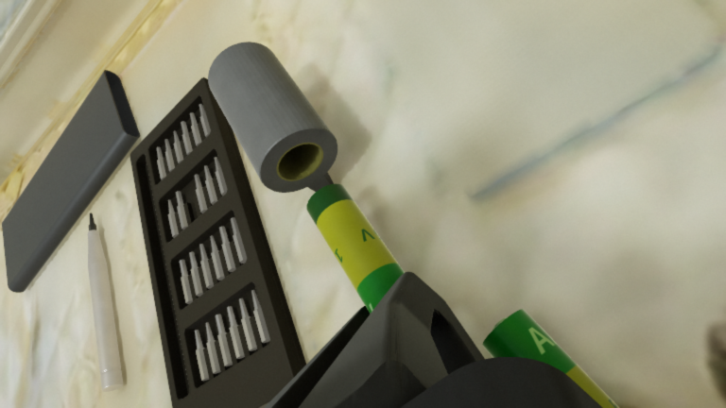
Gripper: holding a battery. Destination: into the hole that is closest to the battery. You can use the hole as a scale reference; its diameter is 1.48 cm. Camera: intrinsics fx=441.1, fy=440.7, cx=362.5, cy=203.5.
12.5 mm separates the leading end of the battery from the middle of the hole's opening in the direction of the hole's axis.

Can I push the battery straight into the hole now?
No. Move the battery 0.5 mm left and 6.8 mm closer to the camera. Then push it straight in.
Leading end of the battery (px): (326, 199)
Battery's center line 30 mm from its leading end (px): (374, 273)
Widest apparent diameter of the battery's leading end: 44 px
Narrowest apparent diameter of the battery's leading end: 25 px
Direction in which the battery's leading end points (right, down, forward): [-0.50, -0.70, 0.52]
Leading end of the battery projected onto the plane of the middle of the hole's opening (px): (309, 172)
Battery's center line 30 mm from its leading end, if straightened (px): (374, 273)
